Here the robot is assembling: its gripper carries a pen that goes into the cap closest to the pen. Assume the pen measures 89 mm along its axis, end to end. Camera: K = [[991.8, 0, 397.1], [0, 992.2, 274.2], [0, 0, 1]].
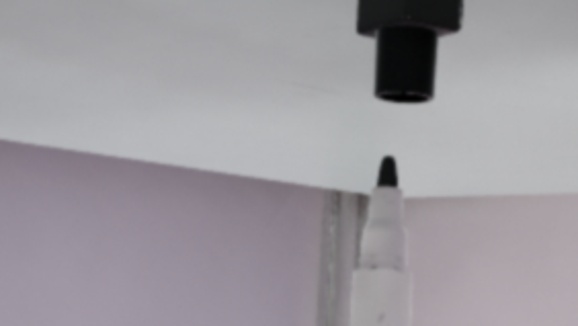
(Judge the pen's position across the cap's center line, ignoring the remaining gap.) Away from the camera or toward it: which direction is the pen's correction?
Toward the camera.
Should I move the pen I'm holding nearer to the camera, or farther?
I should move it nearer.
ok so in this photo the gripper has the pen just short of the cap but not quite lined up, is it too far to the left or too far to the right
too far to the left
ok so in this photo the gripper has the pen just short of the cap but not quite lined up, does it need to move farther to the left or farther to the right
farther to the right
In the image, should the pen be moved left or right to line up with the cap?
Right
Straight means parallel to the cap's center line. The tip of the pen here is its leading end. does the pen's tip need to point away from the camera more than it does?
no
